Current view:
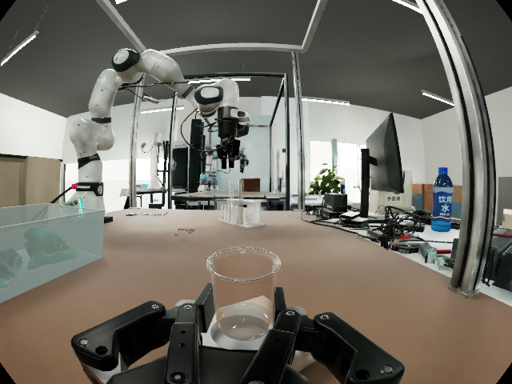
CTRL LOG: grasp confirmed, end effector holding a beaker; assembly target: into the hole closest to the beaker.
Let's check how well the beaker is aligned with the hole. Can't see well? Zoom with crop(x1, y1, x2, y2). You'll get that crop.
crop(170, 234, 320, 384)
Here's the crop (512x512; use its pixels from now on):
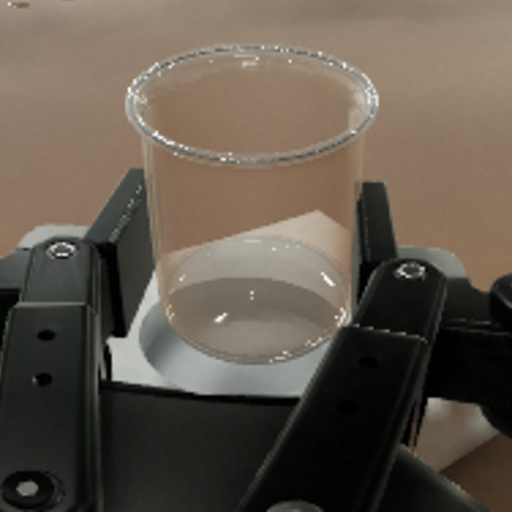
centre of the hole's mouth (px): (243, 332)
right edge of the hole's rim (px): (347, 328)
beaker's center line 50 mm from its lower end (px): (252, 129)
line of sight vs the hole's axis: 51°
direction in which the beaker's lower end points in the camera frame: [-0.01, 0.99, 0.16]
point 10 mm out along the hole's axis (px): (242, 300)
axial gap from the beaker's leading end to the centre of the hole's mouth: 8.2 mm
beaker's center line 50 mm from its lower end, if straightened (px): (254, 115)
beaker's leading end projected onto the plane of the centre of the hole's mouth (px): (256, 330)
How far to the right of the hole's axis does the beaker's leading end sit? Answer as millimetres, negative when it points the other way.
3.2
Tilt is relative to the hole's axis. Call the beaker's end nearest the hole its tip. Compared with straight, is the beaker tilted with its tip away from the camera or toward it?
It's tilted with its tip away from the camera.
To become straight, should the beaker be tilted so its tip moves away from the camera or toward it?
It should be tilted so its tip moves toward the camera.
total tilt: 8°
